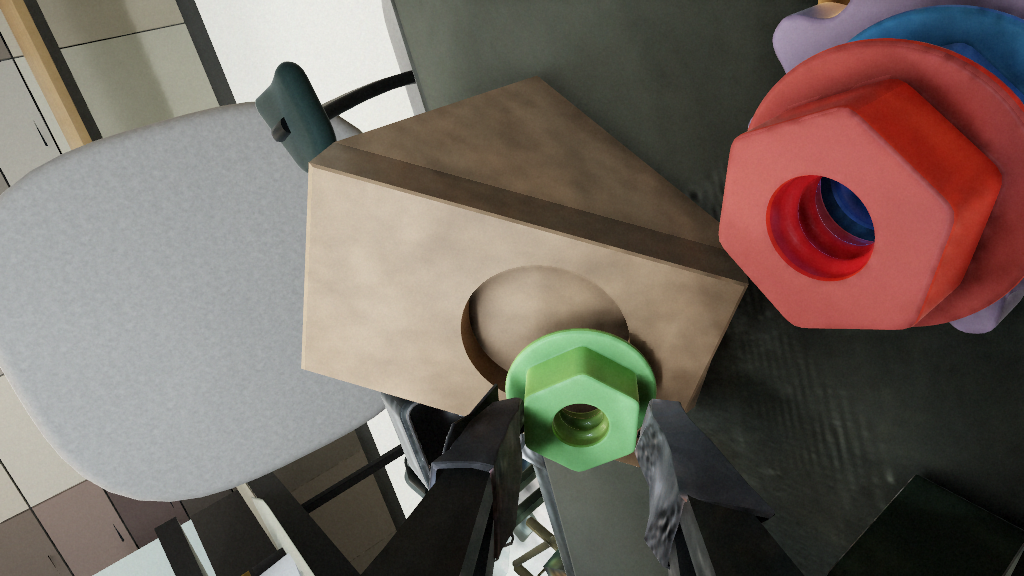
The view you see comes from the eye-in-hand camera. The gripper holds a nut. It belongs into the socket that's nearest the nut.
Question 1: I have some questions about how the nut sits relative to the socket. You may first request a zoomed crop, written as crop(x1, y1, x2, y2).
crop(360, 136, 800, 576)
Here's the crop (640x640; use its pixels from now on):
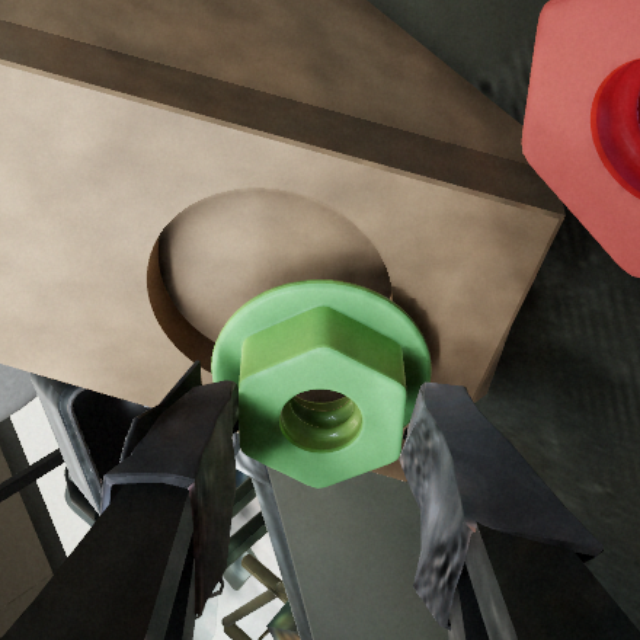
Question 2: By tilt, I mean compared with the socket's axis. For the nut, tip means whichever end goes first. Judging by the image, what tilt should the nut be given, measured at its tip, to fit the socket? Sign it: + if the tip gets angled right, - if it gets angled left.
6°
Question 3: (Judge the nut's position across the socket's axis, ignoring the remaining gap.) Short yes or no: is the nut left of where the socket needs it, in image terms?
No
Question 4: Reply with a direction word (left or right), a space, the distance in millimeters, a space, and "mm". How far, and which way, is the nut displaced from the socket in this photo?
right 10.6 mm
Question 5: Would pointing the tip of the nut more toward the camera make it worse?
No
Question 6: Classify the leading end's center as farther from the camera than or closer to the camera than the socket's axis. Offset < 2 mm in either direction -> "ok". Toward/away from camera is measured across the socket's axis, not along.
farther
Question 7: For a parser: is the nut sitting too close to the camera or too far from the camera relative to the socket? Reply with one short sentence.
It is too far from the camera.
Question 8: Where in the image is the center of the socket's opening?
(266, 296)
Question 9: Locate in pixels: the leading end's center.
(320, 367)
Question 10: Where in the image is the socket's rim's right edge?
(389, 321)
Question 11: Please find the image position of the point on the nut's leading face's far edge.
(303, 447)
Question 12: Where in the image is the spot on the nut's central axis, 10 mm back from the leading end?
(320, 408)
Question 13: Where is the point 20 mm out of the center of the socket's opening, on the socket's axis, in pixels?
(246, 377)
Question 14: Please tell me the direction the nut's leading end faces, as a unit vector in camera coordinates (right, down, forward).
[0.08, -0.49, 0.87]
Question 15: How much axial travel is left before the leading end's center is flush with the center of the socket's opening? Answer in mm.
5.2 mm
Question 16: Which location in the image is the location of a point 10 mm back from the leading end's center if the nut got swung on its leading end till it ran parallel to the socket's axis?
(313, 409)
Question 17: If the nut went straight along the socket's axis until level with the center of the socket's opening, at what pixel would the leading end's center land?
(323, 347)
